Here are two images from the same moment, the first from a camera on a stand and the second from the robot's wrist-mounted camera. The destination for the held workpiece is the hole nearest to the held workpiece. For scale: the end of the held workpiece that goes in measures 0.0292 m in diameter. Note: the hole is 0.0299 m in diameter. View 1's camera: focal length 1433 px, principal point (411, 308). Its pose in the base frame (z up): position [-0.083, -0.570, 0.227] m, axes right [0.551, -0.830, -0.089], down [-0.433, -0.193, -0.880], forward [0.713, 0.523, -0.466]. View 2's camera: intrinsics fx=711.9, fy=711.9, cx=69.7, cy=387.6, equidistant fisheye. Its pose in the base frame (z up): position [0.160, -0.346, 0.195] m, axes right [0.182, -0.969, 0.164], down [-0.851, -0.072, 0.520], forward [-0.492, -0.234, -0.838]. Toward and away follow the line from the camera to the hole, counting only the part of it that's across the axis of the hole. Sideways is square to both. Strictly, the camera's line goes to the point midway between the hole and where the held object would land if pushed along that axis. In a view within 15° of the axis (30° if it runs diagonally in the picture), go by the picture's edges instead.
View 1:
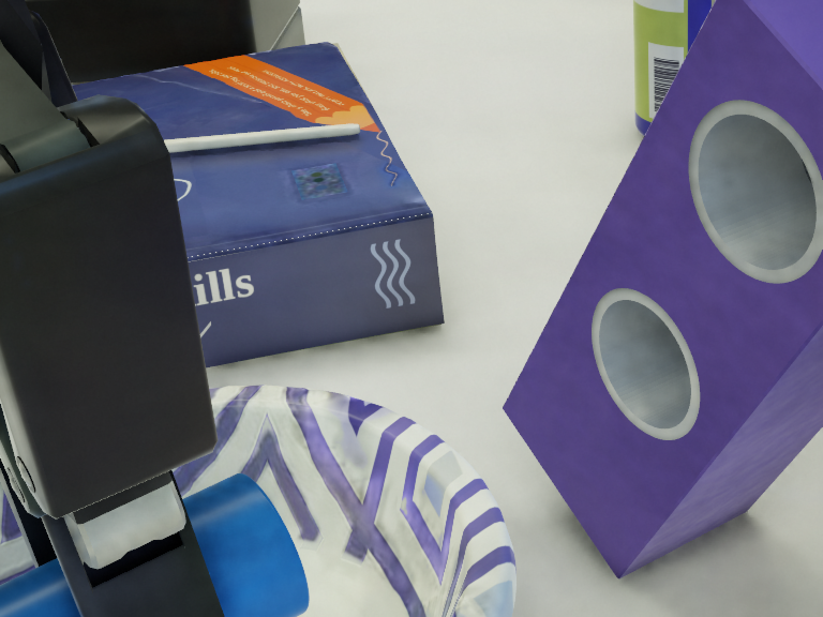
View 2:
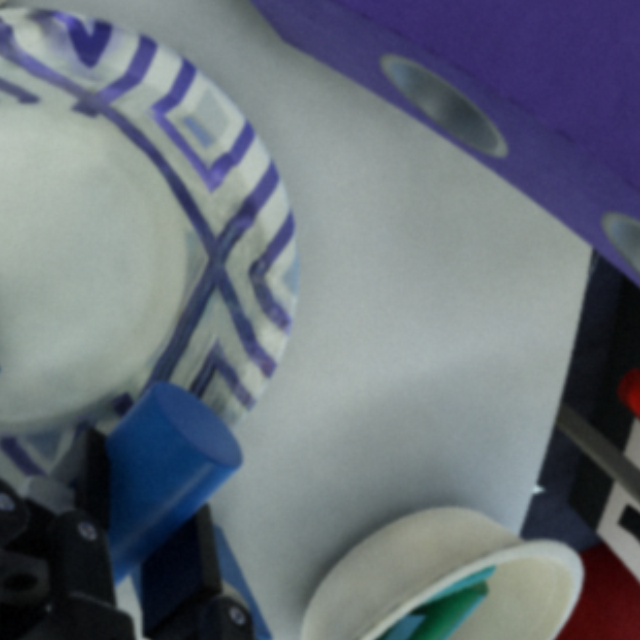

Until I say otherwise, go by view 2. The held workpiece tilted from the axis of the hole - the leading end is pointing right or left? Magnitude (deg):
4 degrees right
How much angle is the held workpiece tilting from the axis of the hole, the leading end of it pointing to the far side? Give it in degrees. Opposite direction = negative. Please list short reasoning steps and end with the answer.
If it were straight, the held workpiece would be seen about 107° from end-on
It's seen about 110° from end-on
Its tail end leans 110 - 107 = 3° to the far side, so its leading end points to the near side
Answer: -3
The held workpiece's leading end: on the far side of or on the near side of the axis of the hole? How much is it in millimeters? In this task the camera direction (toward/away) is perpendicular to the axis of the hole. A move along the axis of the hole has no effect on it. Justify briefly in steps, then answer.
View 2: leading end at (199, 422), hole at (443, 106)
View 1: leading end at (272, 541), hole at (643, 364)
Let g be the gap along the axis, d the offset away from view 2's camera, and s the offset to the right in view 2
s ≈ -0.1 mm
In view 2 it looks 90.3 mm out along the axis: 0.97 g + 0.26 d = 90.3
In view 1 it looks 2.0 mm across the axis (down is positive): 1.0 d + 0.02 s = 2.0
Solving: g = 92.6 mm, d = 2.0 mm
Answer: 2.0 mm to the far side
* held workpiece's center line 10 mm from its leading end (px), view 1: (225, 565)
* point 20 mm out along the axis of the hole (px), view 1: (571, 396)
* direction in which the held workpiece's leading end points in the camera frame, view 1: [0.84, -0.38, 0.40]
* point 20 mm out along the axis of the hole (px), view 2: (393, 175)
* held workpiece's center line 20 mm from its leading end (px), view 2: (147, 477)
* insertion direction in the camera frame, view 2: [0.55, -0.75, -0.36]
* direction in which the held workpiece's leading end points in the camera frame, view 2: [0.58, -0.70, -0.41]
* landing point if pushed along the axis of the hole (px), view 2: (441, 107)
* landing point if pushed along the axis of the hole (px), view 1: (646, 373)
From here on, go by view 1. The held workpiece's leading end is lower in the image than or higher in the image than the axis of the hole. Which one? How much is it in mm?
2.0 mm lower
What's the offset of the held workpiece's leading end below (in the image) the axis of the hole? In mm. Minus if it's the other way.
2.0
